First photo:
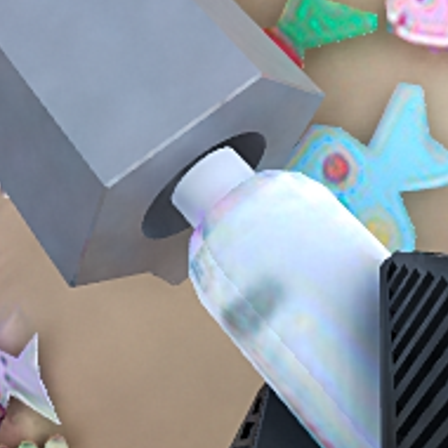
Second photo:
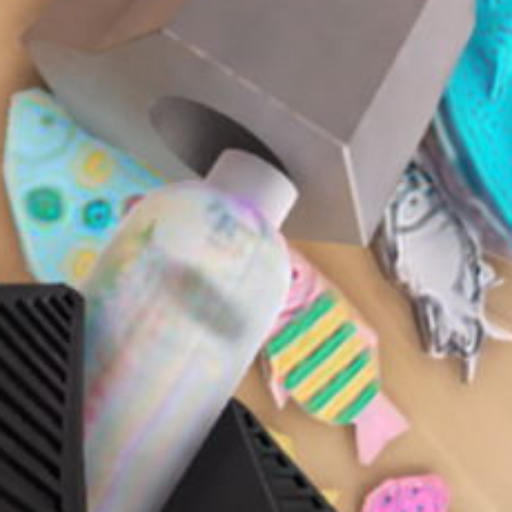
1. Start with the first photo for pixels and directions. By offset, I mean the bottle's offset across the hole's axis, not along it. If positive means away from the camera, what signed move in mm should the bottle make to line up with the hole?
+10.0 mm
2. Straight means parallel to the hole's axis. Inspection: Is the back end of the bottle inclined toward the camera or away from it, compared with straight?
The back end is inclined 2° away from the camera.
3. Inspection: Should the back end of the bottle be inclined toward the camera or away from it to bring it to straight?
The back end should be inclined 2° toward the camera.
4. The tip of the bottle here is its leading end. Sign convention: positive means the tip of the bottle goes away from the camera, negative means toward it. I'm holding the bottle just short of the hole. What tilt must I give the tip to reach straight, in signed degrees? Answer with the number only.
2
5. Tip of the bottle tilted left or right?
Left
